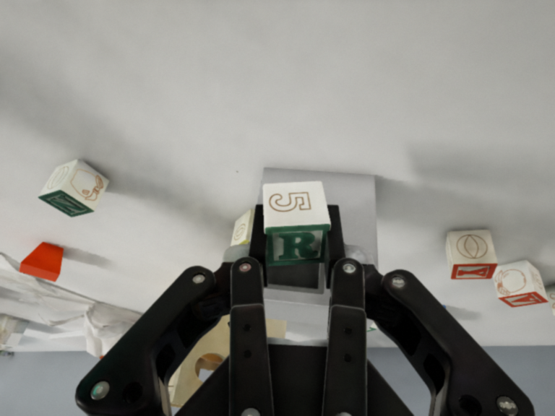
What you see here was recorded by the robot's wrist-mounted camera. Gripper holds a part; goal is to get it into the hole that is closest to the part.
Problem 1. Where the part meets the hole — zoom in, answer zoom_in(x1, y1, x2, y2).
zoom_in(220, 180, 360, 320)
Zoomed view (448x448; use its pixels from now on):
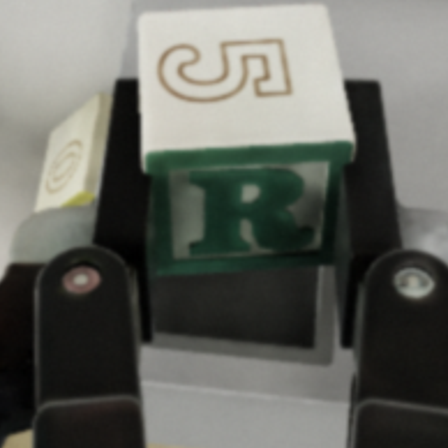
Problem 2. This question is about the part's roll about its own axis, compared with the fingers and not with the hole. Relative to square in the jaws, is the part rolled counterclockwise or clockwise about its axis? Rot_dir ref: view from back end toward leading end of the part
Counterclockwise
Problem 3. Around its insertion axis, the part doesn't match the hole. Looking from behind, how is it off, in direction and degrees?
Counter-clockwise by 10.2°
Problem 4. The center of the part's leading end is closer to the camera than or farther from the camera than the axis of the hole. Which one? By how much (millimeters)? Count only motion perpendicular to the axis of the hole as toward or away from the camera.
Farther, 1.9 mm
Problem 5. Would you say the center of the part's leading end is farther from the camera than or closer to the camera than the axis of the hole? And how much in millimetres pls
Farther, 1.9 mm
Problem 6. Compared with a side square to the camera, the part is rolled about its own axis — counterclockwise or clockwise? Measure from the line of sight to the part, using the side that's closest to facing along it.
Counterclockwise
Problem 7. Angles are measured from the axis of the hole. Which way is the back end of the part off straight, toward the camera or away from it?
Away from the camera, by 11.5°.
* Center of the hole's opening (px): (236,259)
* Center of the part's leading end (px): (237,200)
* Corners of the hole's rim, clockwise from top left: (163,178), (326,192), (317,349), (140,331)
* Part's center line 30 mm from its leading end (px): (239,72)
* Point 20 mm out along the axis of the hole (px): (236,209)
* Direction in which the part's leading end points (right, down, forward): [0.03, 0.71, 0.70]
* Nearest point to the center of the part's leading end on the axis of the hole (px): (236,210)
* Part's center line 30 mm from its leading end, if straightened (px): (238,103)
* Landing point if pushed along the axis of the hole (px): (237,249)
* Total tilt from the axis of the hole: 11.5 degrees
